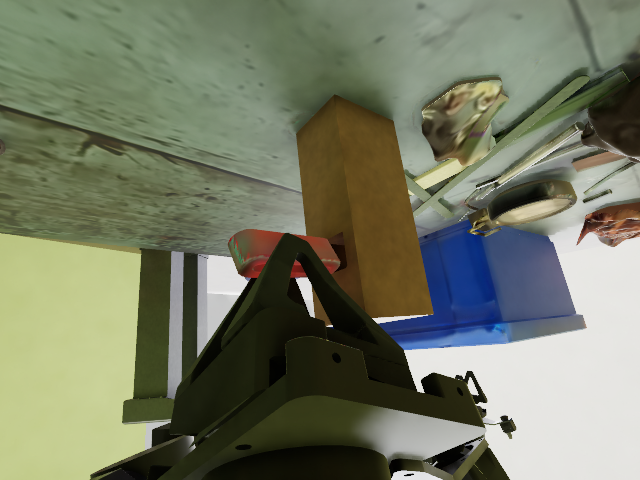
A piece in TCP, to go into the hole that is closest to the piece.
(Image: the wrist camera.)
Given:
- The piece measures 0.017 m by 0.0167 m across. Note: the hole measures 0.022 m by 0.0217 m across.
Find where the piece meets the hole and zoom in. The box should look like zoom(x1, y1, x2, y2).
zoom(220, 180, 360, 320)
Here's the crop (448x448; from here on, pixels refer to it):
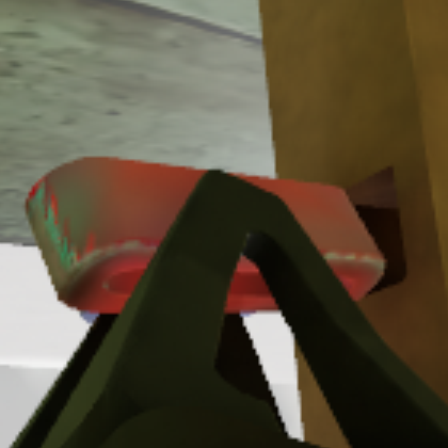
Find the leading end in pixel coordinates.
(355, 252)
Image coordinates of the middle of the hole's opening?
(362, 238)
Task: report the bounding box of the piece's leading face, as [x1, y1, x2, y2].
[321, 201, 392, 304]
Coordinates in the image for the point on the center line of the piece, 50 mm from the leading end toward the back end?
(137, 239)
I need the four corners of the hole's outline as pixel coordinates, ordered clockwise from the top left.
(322, 200), (392, 164), (408, 279), (334, 307)
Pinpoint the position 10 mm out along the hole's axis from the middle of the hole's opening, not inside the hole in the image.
(320, 234)
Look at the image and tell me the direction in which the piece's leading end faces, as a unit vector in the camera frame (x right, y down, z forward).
[0.70, 0.08, 0.71]
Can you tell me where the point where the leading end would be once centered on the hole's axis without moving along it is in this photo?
(356, 237)
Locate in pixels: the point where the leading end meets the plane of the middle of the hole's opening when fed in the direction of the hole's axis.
(362, 253)
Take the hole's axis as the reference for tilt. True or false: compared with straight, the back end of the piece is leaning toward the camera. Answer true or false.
true
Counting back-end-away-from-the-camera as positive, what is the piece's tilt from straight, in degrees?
-9 degrees
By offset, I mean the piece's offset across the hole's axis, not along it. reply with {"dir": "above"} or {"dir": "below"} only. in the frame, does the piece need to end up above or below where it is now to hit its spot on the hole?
{"dir": "above"}
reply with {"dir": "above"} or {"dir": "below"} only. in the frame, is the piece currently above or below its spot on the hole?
{"dir": "below"}
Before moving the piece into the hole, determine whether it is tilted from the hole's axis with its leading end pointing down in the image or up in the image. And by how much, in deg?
0°
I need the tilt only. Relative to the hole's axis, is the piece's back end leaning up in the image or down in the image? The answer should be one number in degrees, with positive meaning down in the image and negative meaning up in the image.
0
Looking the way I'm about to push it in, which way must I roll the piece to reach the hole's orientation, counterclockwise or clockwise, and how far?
Clockwise, 24°.
